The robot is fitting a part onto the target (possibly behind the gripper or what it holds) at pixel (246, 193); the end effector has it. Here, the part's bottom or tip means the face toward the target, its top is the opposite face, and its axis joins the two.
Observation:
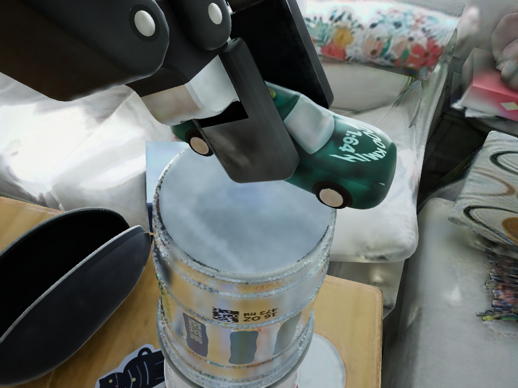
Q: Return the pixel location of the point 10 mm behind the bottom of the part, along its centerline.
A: (280, 127)
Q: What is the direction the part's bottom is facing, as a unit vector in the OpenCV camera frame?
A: [-0.06, 0.62, 0.78]
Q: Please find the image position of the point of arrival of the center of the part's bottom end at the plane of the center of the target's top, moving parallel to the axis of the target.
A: (271, 188)
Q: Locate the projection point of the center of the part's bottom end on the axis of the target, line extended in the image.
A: (249, 156)
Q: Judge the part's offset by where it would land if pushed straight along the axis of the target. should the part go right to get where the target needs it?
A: no
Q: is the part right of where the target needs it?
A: yes
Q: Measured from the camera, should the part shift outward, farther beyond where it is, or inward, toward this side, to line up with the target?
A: Inward
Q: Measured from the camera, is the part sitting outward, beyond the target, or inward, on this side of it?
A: Outward
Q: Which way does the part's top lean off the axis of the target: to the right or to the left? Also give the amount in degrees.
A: Left, 1 deg
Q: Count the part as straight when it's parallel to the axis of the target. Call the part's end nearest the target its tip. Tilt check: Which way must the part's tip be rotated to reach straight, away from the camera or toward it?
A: The tip must be rotated 2° away from the camera.
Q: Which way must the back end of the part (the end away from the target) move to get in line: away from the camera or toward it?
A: Toward it
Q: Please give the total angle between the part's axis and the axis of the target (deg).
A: 2 deg
